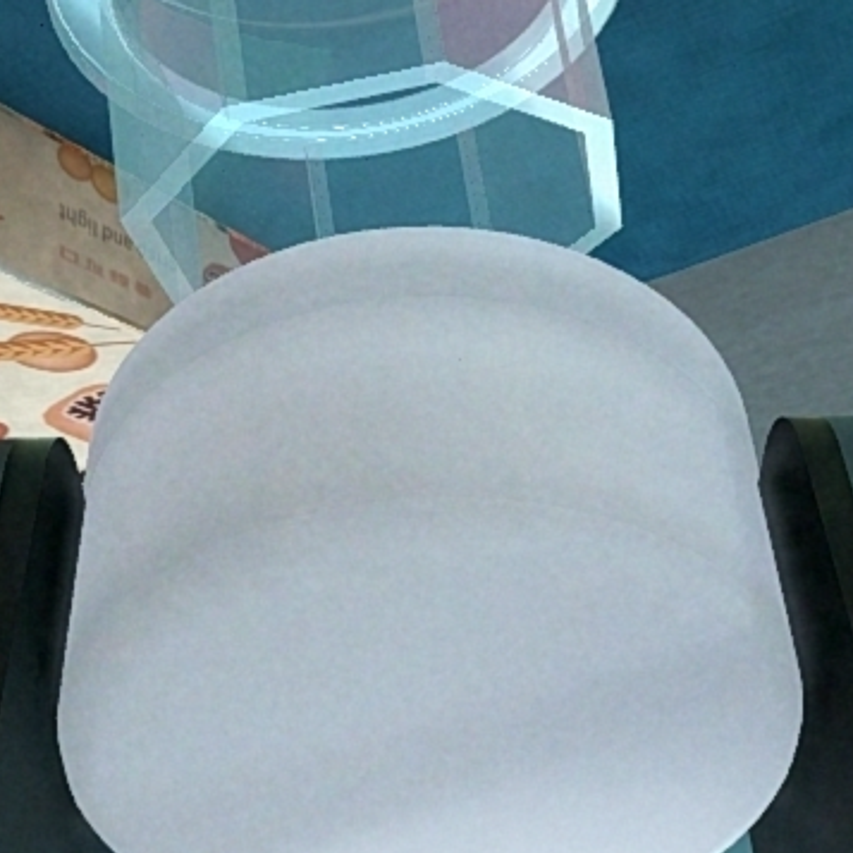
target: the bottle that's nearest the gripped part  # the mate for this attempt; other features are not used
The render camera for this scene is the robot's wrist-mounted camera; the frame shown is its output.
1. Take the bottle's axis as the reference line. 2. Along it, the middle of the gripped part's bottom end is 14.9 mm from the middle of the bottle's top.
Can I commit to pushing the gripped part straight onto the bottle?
No. Swing the gripped part's rear end 4° right and 21° away from the camera, pivoting on its leading end. Then slide it straight on.
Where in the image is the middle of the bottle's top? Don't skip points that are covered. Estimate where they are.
(383, 225)
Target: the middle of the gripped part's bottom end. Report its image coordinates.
(423, 487)
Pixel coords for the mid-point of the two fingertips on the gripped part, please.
(431, 667)
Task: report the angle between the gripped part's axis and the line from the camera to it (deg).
47°
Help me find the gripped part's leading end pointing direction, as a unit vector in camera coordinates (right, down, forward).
[-0.07, -0.76, 0.65]
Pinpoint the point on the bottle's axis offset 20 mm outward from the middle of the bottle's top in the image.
(437, 584)
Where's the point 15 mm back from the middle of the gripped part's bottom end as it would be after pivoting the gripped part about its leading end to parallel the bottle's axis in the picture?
(468, 786)
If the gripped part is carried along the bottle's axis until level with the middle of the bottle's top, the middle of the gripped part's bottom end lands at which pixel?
(384, 225)
